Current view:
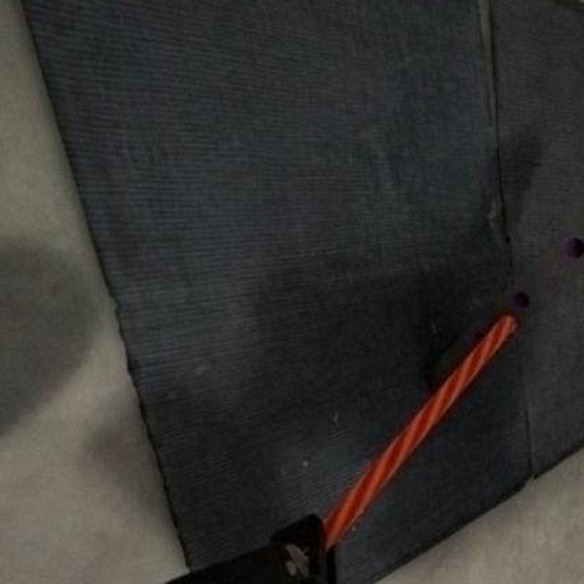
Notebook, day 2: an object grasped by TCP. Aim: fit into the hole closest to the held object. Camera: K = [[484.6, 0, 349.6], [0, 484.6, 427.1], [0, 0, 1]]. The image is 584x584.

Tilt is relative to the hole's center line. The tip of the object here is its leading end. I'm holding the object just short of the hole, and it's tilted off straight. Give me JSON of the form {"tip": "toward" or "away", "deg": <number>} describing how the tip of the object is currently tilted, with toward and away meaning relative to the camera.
{"tip": "away", "deg": 2.6}
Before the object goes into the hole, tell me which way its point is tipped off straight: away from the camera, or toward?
Away
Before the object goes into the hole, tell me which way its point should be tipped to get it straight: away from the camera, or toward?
Toward
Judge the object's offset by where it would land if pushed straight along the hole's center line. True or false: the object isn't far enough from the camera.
True
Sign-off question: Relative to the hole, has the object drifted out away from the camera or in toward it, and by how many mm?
In toward the camera, 3.6 mm
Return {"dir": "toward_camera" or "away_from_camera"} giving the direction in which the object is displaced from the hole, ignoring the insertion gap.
{"dir": "toward_camera"}
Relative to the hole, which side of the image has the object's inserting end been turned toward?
Left
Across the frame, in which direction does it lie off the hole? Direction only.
right
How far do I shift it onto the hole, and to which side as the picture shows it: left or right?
3.7 mm to the left
